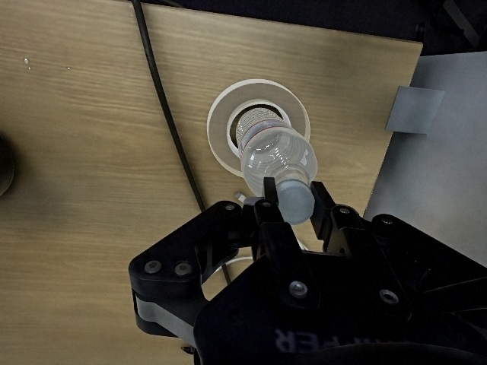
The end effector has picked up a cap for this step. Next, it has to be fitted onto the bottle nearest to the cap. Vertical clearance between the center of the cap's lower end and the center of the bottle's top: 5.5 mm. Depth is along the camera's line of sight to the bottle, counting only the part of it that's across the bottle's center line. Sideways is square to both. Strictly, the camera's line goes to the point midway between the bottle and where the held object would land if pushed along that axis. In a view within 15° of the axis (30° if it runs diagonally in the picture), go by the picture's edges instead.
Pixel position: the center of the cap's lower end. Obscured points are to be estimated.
[290, 199]
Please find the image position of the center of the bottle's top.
[292, 190]
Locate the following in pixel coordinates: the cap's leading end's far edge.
[300, 217]
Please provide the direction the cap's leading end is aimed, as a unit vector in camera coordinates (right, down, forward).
[0.03, -0.26, 0.97]
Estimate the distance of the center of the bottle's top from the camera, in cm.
17.3 cm
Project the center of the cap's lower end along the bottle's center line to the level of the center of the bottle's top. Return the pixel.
[288, 196]
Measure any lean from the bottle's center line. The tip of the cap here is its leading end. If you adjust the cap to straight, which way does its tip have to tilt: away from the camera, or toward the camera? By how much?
Toward the camera, 10 degrees
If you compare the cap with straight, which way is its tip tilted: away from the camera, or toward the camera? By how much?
Away from the camera, 10 degrees
